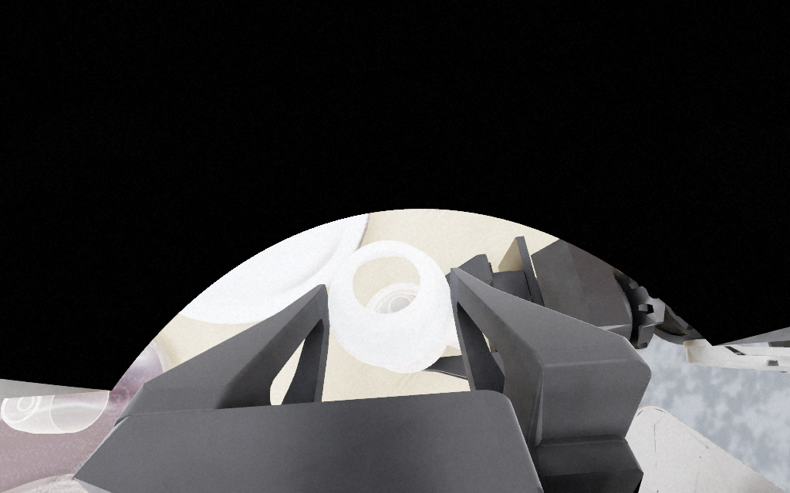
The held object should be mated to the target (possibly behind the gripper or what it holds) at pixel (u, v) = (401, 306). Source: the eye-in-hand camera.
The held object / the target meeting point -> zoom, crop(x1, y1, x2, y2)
crop(310, 230, 500, 420)
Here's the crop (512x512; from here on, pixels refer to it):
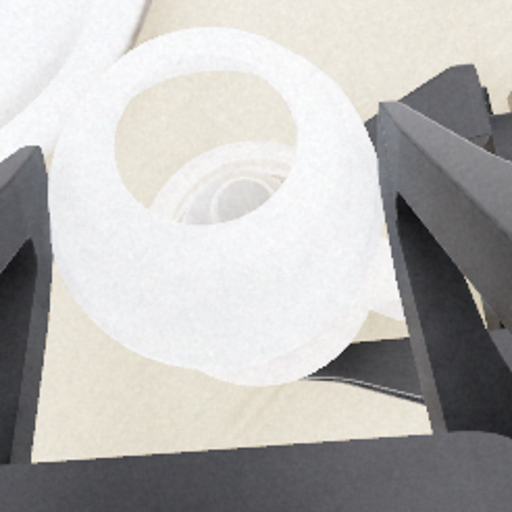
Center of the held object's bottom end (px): [215, 199]
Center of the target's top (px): [245, 205]
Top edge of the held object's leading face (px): [217, 56]

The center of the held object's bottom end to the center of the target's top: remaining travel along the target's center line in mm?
Can't tell exactly from nearly end-on: roughly 11 to 28 mm. A look from the side would settle it.
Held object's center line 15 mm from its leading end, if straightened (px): [212, 175]
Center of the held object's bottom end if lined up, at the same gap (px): [245, 181]
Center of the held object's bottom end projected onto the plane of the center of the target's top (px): [218, 221]

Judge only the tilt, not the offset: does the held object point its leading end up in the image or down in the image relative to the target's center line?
Down

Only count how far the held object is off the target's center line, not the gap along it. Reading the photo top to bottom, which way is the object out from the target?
Toward the bottom

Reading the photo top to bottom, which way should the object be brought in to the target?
Toward the top
